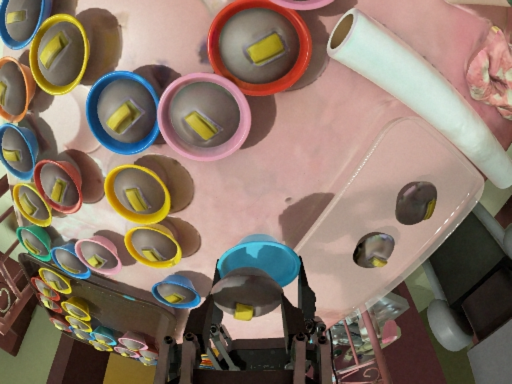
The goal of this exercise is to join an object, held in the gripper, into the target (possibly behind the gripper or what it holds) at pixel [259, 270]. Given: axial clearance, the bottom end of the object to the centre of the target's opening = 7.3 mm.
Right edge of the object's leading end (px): (271, 279)
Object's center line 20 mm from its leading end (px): (247, 298)
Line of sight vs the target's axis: 53°
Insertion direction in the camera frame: [-0.03, -0.57, 0.82]
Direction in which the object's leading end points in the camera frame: [-0.01, -0.55, 0.83]
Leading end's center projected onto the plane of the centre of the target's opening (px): (247, 273)
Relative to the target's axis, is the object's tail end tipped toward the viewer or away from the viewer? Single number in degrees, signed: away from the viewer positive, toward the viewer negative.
-1
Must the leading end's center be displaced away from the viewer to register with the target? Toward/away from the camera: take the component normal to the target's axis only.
No
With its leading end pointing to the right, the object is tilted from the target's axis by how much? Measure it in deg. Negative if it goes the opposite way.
1
